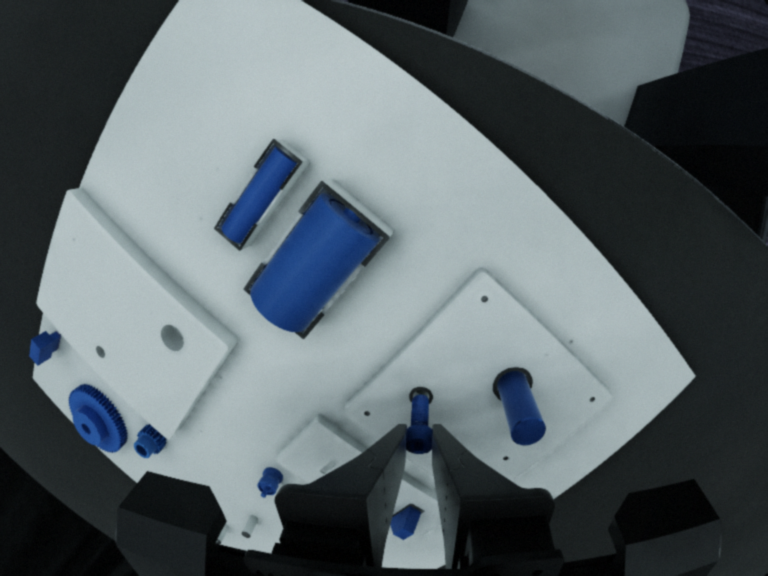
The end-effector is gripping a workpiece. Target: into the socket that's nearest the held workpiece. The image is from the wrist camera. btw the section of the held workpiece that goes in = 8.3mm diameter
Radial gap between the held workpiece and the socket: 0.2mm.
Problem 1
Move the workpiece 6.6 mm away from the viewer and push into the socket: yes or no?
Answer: No. Swing the workpiece's rear end 15 degrees toward the viewer, pivoting on its leading end. Then make that move, and guide it straight in.
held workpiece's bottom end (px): (420, 400)
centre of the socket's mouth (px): (421, 396)
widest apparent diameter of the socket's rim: 17 px
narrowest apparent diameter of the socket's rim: 14 px
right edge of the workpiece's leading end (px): (428, 400)
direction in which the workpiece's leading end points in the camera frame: [0.08, -0.53, 0.84]
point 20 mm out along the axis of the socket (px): (419, 419)
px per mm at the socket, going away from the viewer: 1.5
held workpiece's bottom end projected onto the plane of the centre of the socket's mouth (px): (421, 386)
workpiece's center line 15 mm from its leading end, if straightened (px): (419, 417)
